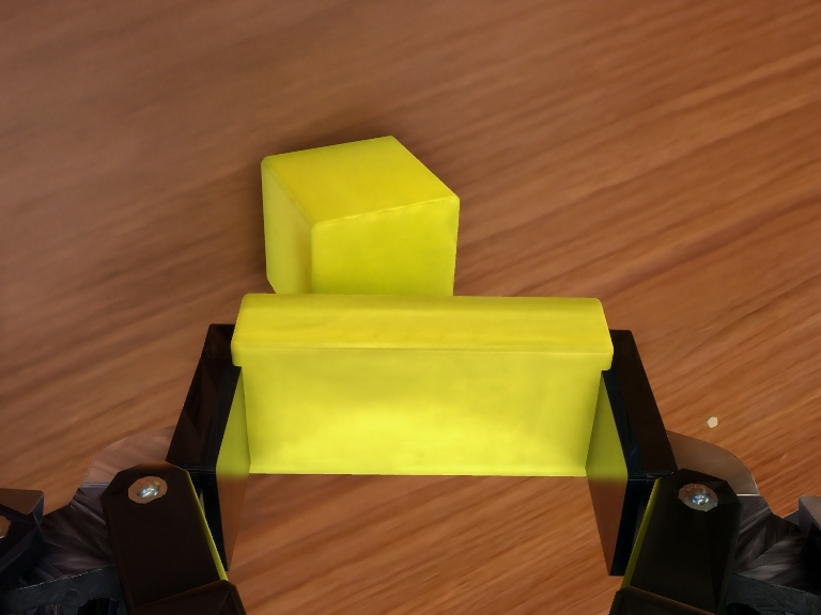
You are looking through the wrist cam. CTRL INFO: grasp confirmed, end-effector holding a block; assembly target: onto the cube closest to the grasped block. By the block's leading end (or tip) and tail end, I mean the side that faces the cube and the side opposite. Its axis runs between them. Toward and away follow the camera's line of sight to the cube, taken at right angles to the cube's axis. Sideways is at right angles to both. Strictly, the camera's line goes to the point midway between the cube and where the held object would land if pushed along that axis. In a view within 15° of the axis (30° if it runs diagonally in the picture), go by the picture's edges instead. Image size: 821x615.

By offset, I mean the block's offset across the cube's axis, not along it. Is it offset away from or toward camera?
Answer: Away
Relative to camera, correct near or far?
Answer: Near
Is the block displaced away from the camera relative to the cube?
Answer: Yes
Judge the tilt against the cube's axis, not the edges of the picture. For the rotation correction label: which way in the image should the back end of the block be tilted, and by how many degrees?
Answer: Right, 22°
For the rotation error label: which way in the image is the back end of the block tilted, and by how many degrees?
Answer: Left, 22°
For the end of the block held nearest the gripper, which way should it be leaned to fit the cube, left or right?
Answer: right
